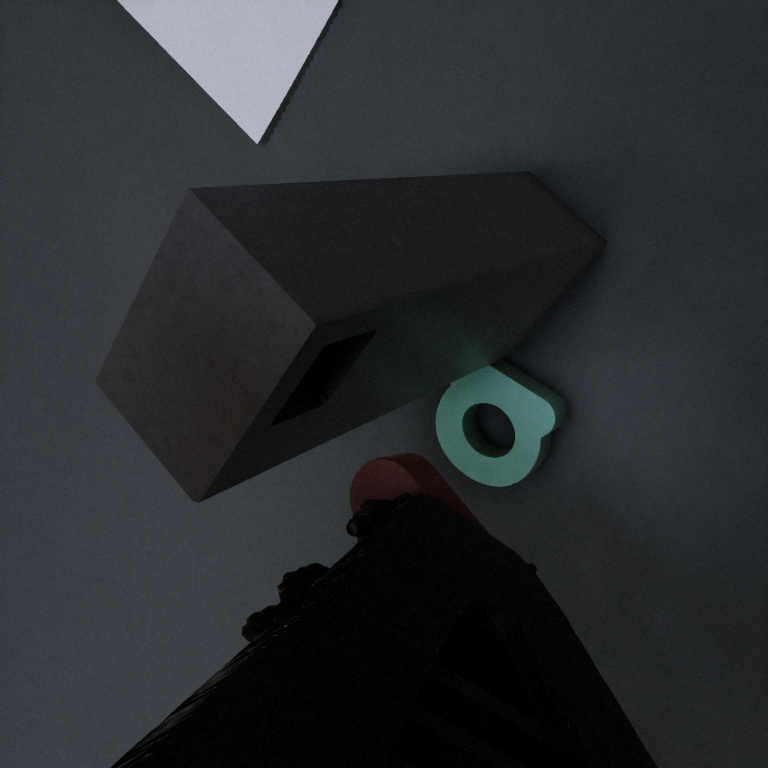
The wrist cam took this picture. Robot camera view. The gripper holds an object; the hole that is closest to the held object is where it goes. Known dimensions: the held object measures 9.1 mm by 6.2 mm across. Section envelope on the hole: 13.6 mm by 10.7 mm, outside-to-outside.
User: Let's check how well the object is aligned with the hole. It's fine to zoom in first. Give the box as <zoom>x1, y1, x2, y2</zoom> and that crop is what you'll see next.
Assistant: <zoom>170, 300, 420, 550</zoom>
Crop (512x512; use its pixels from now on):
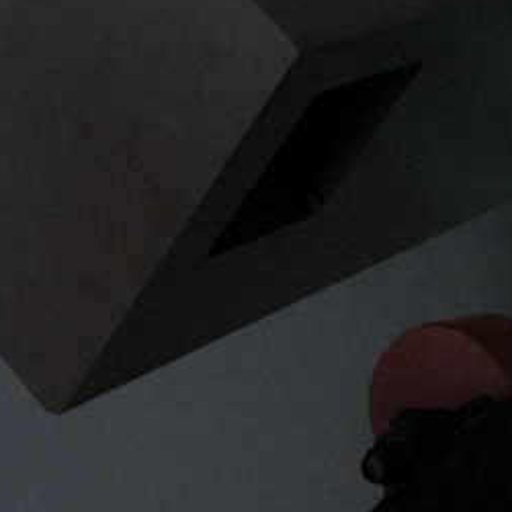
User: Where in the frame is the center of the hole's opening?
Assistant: [316, 158]
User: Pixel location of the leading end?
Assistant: [416, 338]
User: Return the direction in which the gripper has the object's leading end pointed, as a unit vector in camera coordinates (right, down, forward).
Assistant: [-0.60, -0.72, 0.35]
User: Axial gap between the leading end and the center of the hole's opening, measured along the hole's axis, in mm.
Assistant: 11.5 mm
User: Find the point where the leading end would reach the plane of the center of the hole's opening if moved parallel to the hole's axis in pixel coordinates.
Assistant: [281, 189]
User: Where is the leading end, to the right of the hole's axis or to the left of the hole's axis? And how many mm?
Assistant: left, 2.6 mm
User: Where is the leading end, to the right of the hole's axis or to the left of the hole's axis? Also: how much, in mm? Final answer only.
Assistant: left, 2.6 mm
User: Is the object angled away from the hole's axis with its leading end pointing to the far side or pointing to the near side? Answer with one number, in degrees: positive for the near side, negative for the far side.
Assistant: -6
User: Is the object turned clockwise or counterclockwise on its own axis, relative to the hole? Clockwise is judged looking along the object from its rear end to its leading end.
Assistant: clockwise
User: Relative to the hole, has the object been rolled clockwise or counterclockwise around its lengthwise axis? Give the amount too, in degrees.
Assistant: clockwise, 9°
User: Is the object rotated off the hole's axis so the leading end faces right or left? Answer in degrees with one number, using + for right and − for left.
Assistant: +4
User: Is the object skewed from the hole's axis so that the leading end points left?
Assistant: no
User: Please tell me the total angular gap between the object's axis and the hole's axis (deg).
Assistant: 7°
